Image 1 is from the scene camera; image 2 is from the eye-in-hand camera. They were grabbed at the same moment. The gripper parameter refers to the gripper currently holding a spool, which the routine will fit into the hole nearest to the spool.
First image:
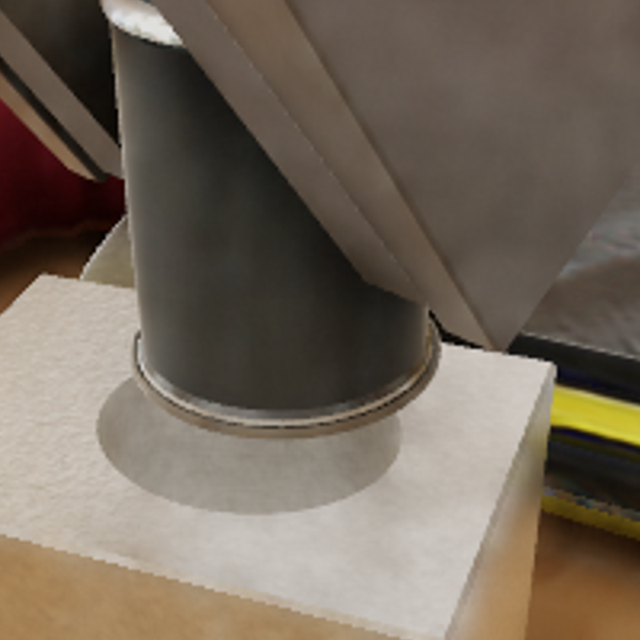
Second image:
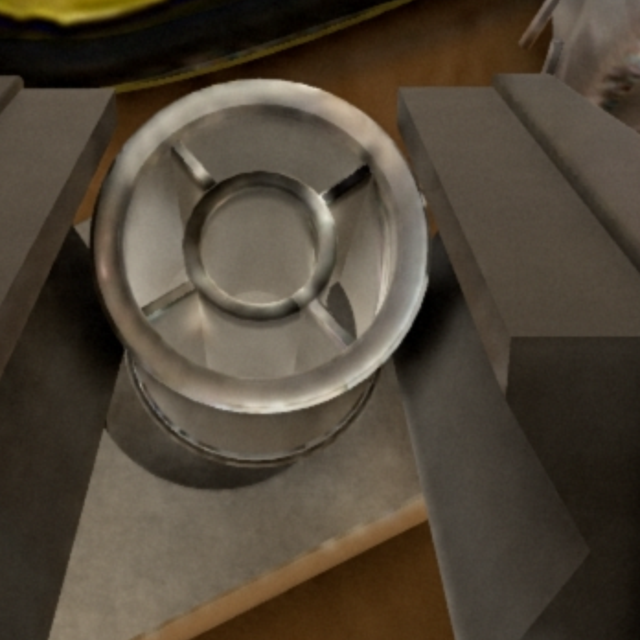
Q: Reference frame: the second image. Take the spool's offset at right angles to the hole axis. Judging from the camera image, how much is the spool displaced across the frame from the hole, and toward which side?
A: 3.9 mm toward the right
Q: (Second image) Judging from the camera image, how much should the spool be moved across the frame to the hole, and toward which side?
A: 3.9 mm toward the left
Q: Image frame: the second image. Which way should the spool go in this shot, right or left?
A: It should go left.
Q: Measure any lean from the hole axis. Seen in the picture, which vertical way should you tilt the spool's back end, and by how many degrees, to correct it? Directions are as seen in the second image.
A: Up, 4°
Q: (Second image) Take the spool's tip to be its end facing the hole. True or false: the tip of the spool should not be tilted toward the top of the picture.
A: True
